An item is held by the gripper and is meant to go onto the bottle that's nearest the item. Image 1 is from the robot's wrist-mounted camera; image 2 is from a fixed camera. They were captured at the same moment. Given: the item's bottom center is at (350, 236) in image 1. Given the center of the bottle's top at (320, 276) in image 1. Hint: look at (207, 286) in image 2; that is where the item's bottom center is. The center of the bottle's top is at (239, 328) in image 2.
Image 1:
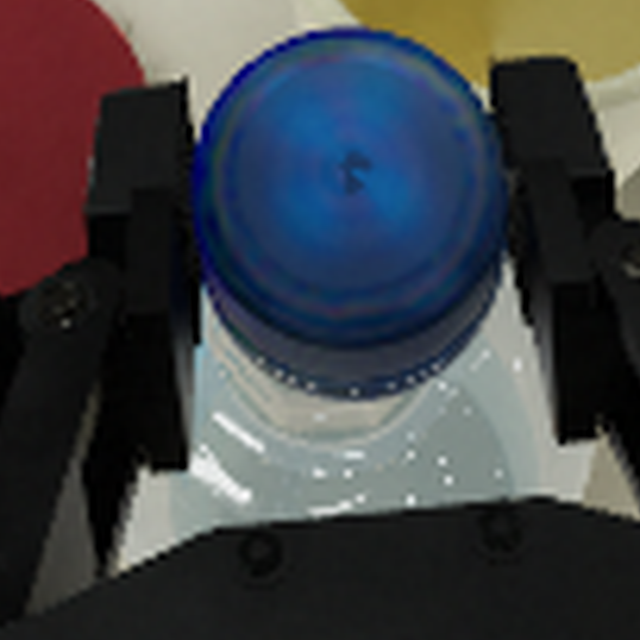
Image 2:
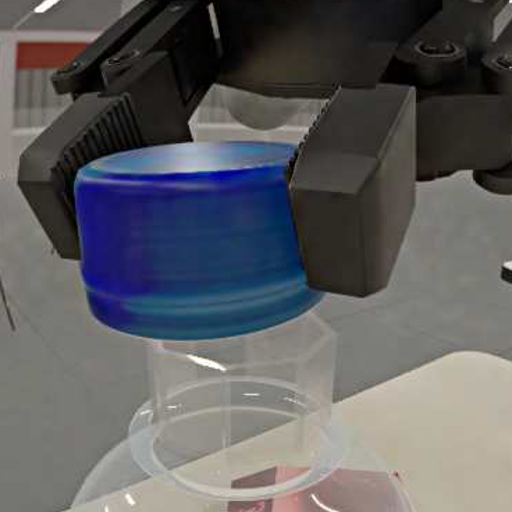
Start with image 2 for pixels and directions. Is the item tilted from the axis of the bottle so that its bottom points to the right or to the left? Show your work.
Bottom at (207, 286)
10 mm back along its center line: (203, 211)
If it were straight, that would be at (208, 209)
The difference has a component of 5.6 px to the left
At about 8.02 px/mm, that's 5.6 / 8.02 = 0.7 mm
Its tail end leans asin(0.7 / 10) = 4° that way, so its bottom points to the right
Answer: Right
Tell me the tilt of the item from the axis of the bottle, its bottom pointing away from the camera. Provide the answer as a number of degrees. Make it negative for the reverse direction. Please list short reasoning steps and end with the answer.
If it were straight, the item would be seen about 73° from end-on
It's seen about 69° from end-on
Its tail end leans 73 - 69 = 4° nearer to the camera, so its bottom points further from the camera
Answer: +4
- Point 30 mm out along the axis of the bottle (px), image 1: (308, 197)
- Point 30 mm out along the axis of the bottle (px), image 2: (248, 97)
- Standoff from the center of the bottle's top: 5.9 mm
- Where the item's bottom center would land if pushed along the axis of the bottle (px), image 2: (208, 328)
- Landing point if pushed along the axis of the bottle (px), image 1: (352, 250)
